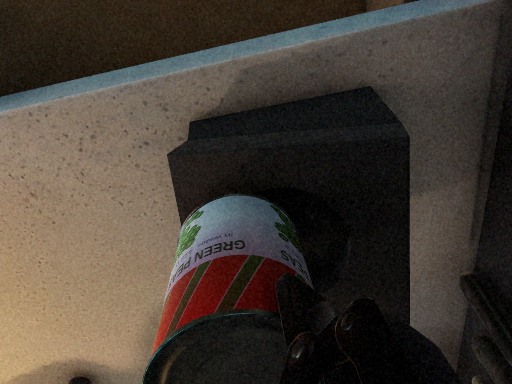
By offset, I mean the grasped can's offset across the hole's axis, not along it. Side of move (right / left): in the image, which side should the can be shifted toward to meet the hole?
Right

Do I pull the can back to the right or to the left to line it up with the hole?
right

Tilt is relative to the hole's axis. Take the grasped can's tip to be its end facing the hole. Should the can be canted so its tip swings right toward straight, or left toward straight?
Right
